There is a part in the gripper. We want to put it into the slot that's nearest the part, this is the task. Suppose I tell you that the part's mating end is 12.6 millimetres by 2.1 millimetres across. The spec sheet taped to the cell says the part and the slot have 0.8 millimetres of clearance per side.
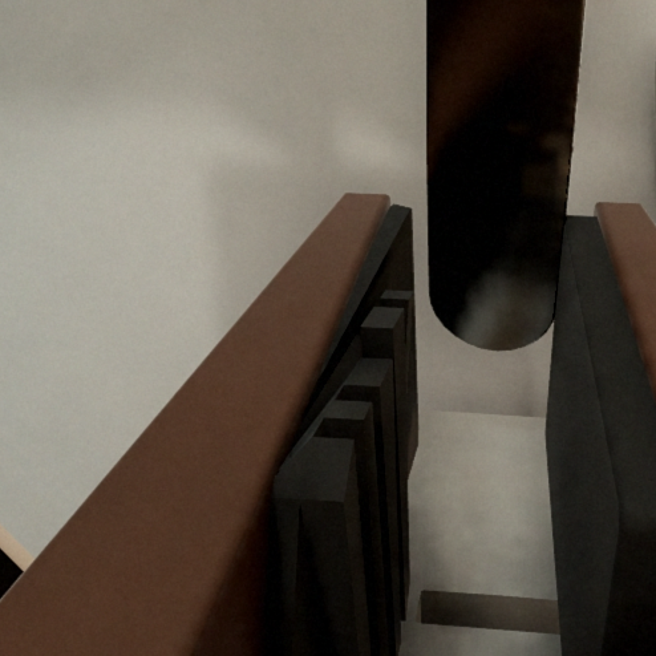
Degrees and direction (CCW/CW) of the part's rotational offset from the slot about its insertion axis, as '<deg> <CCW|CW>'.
7 CW
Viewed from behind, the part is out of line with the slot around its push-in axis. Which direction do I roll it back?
Counterclockwise
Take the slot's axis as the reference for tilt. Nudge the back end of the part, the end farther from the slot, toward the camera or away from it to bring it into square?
Away from it
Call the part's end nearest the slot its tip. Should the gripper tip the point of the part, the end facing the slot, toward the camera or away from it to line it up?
Toward the camera
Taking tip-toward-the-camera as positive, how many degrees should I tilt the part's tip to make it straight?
14 degrees
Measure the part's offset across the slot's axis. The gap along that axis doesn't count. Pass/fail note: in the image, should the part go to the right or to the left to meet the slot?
To the right
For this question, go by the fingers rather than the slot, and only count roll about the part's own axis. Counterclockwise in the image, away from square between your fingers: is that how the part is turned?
No
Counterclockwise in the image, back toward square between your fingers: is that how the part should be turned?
Yes
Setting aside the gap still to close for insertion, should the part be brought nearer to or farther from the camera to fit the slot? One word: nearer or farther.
nearer
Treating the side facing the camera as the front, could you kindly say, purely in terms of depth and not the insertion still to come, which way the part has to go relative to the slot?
Toward the front
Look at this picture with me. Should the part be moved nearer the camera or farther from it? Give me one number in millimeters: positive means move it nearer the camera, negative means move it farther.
+16.8 mm
